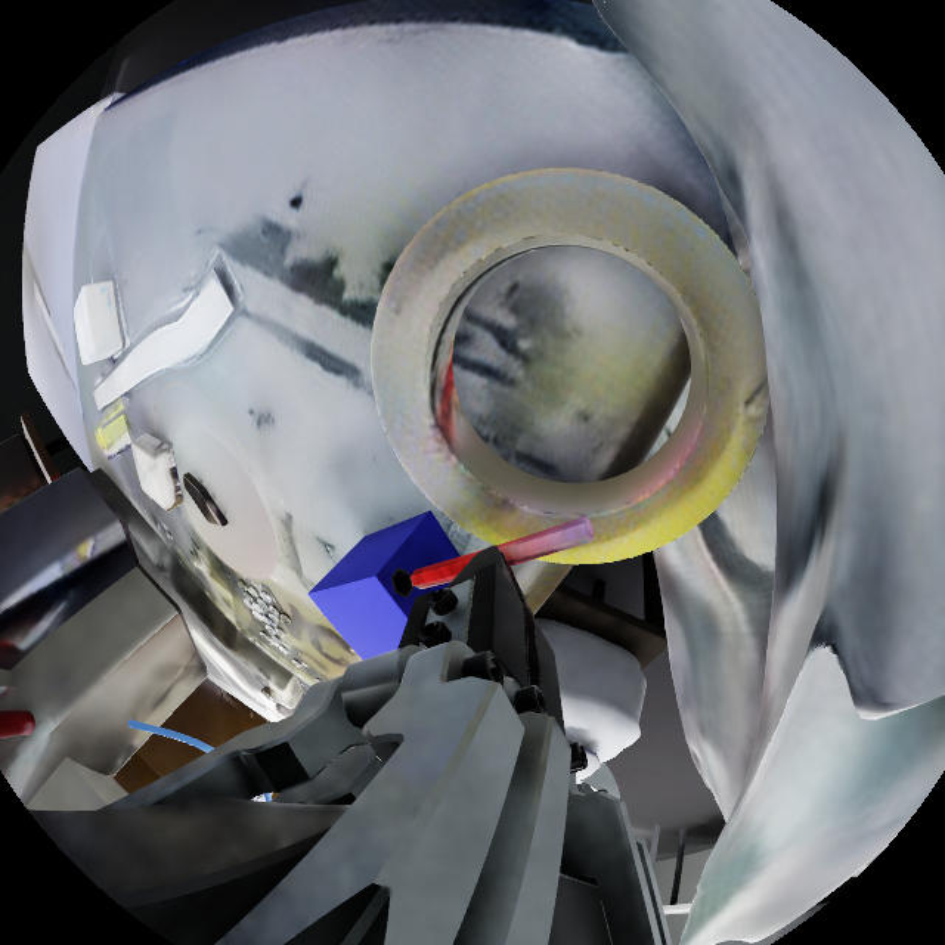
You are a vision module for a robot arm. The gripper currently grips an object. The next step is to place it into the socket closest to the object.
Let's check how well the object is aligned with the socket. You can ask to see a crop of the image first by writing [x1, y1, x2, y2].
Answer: [340, 500, 490, 650]
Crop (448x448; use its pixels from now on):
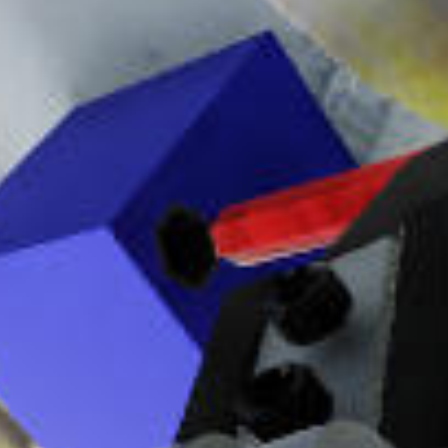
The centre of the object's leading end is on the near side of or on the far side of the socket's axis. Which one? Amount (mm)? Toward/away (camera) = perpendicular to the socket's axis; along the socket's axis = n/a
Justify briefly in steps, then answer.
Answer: Leading end at (229, 238), socket at (187, 247)
Gap along the axis ≈ 4.5 mm
Pushed straight in, it lands at (201, 245)
Its miss has a component of 14.3 px to the far side
Scale that way ≈ 5.87 px/mm
Offset = 14.3 / 5.87 = 2.4 mm
Answer: far side, 2.4 mm
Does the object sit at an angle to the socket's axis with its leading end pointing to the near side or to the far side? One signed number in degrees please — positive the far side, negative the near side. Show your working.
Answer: Leading end at (229, 238)
20 mm back along its center line: (365, 200)
If it were straight, that would be at (366, 201)
The difference has a component of 0.2 px to the near side
At about 5.46 px/mm, that's 0.2 / 5.46 = 0.0 mm
Its back end leans asin(0.0 / 20) = 0° that way
Answer: 0
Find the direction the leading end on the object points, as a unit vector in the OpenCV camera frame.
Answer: [-0.80, 0.35, 0.48]
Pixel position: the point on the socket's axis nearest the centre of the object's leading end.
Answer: (214, 240)
